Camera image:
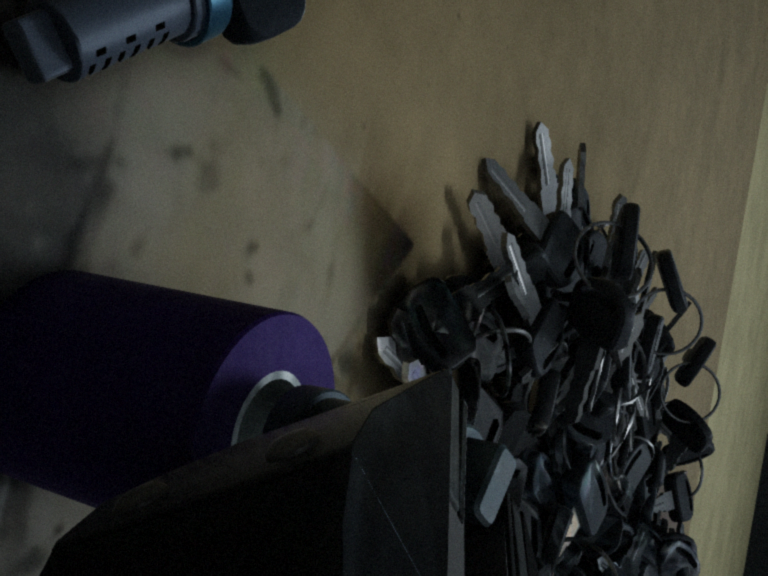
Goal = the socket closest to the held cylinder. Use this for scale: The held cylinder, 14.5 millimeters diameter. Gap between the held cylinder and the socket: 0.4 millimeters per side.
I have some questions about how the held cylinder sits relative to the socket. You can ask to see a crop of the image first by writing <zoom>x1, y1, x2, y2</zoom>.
<zoom>130, 126, 580, 576</zoom>
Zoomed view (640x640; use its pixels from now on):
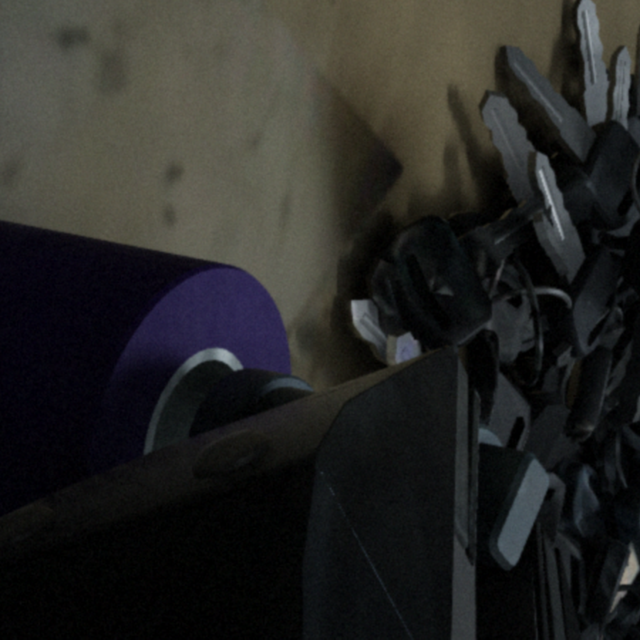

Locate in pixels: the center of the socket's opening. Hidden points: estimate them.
[200, 437]

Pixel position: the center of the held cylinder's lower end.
[238, 444]

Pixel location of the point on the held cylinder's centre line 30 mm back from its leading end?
[513, 509]

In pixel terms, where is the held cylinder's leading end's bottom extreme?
[218, 521]

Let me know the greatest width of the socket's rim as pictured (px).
160 px

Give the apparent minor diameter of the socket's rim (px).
85 px

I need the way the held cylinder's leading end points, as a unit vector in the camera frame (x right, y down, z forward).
[-0.79, -0.07, 0.61]

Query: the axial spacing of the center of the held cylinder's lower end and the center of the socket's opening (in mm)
6.5 mm

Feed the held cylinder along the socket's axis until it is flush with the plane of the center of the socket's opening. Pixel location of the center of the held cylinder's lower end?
[183, 429]

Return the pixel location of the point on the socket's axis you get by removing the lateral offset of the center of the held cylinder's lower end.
[254, 452]

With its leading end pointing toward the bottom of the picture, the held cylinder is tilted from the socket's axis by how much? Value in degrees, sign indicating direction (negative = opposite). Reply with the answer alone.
1

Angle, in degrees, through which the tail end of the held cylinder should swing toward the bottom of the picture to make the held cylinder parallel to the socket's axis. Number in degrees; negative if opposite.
1

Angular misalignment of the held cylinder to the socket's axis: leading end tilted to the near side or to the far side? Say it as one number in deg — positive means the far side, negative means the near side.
11

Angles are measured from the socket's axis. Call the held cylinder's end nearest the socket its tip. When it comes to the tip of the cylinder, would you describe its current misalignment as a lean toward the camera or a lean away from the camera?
Away

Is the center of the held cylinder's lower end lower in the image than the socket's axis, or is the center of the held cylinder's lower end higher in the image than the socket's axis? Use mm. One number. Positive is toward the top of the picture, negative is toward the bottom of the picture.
0.3

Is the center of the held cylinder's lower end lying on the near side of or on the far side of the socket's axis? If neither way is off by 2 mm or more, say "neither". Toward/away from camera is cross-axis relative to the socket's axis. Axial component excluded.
near side

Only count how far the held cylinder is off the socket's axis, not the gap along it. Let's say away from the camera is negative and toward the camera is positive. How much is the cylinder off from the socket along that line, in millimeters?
+3.3 mm

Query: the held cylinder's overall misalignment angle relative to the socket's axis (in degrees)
11°
